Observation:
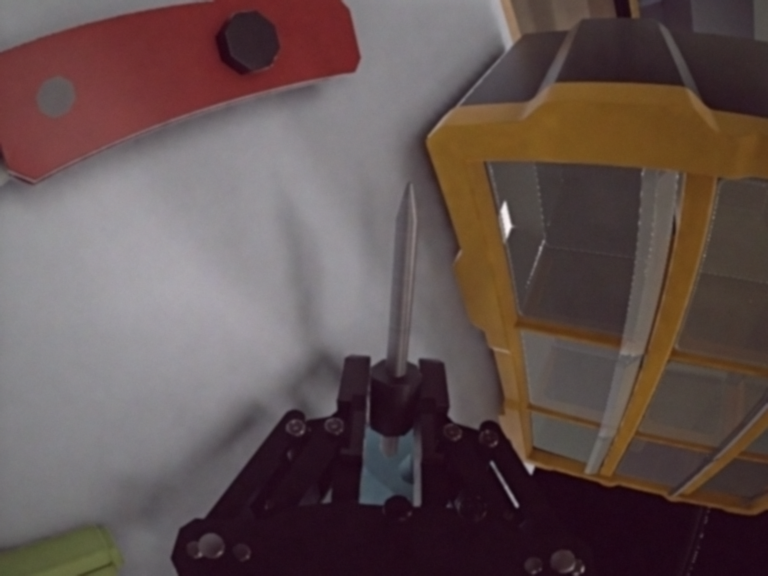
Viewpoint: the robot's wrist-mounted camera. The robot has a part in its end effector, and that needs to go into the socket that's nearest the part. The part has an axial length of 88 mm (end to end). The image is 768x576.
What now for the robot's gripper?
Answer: Swing the part's back end 8 deg left, pivoting on its leading end. Move the part 12.0 mm right and 1.7 mm to the far side. Then push it straight in.
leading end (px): (388, 454)
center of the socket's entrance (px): (424, 468)
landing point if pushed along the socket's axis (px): (390, 474)
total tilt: 8 deg
